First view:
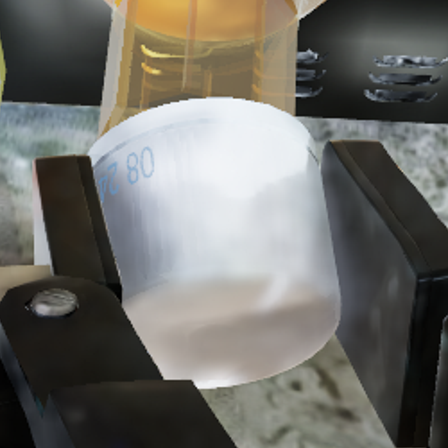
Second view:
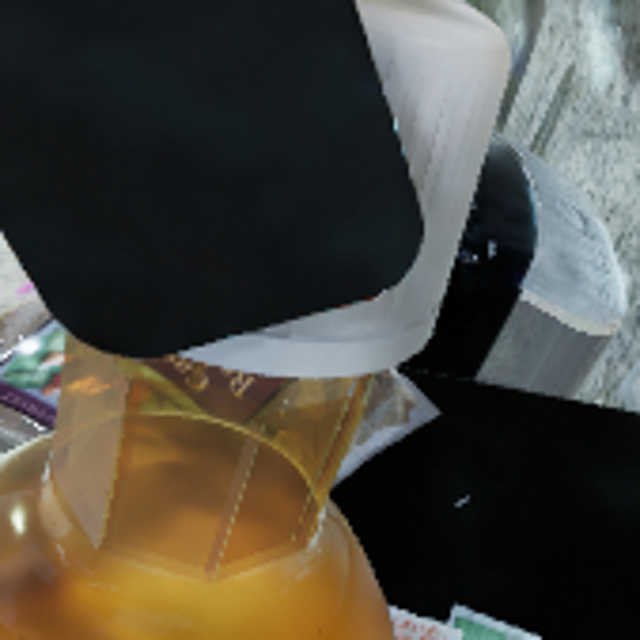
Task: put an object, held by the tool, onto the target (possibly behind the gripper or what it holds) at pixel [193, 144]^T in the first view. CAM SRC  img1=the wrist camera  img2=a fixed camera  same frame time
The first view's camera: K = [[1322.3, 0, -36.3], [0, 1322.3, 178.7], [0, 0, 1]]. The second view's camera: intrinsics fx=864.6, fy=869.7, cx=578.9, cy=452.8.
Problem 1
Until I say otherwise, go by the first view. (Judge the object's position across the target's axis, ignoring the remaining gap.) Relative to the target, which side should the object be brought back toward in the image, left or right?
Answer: Left
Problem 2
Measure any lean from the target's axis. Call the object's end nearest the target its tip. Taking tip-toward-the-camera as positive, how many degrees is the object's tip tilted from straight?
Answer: -4 degrees
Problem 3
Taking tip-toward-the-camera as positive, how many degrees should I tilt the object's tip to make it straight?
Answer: 4 degrees
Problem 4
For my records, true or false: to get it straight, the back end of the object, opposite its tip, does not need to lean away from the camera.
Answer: False
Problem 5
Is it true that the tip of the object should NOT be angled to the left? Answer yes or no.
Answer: yes
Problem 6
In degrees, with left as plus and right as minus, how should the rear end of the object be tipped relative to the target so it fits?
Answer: +9°
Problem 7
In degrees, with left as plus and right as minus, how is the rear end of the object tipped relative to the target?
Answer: -9°
